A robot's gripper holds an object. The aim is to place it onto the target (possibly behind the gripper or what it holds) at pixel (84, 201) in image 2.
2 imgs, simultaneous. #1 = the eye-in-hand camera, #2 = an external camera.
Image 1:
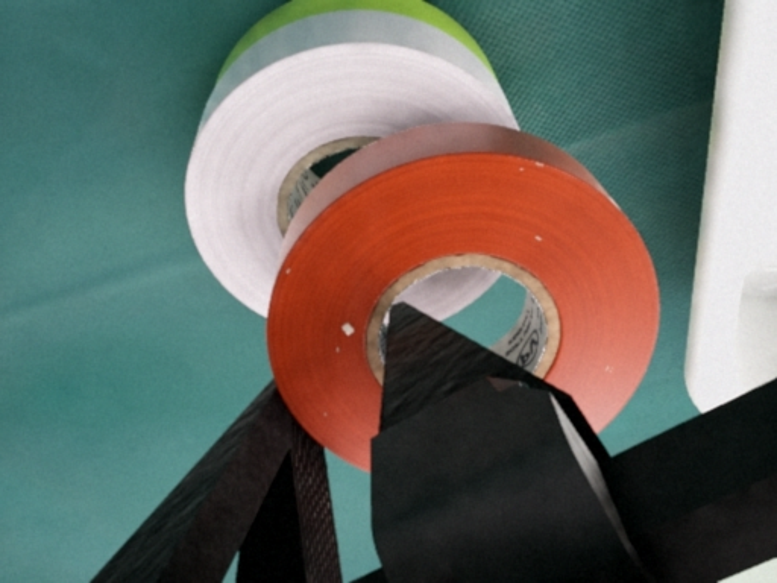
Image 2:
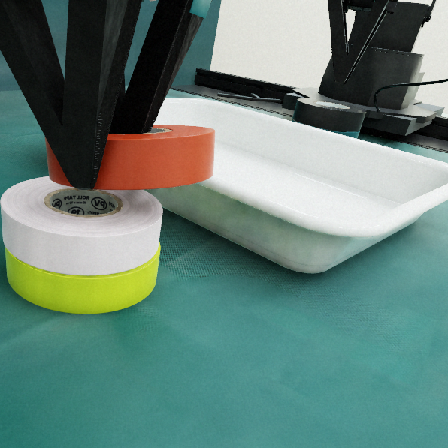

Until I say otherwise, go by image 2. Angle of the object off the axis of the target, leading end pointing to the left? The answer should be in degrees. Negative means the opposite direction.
-7

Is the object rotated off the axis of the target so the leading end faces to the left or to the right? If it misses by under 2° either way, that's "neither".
Right

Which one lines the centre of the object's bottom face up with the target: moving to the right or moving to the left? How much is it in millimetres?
Left, 21.5 mm

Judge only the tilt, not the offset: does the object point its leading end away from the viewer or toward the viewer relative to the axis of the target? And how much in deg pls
Toward, 8°

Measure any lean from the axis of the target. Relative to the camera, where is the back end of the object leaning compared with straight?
Away from the camera

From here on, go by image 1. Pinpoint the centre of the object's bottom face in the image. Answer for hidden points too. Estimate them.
(452, 294)

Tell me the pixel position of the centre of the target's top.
(361, 214)

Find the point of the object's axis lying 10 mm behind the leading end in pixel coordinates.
(457, 318)

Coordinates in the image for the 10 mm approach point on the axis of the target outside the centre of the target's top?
(363, 240)

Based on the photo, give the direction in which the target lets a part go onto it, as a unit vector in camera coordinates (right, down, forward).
[-0.07, -0.63, 0.77]

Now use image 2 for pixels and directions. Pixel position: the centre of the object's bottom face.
(131, 173)

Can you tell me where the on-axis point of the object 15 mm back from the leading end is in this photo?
(130, 139)

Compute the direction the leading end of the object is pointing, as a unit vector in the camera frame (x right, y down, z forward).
[0.01, 0.91, 0.40]

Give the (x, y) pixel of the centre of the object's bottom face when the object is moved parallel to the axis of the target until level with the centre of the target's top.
(129, 205)

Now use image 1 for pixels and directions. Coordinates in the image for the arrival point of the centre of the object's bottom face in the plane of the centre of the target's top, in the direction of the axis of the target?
(443, 251)
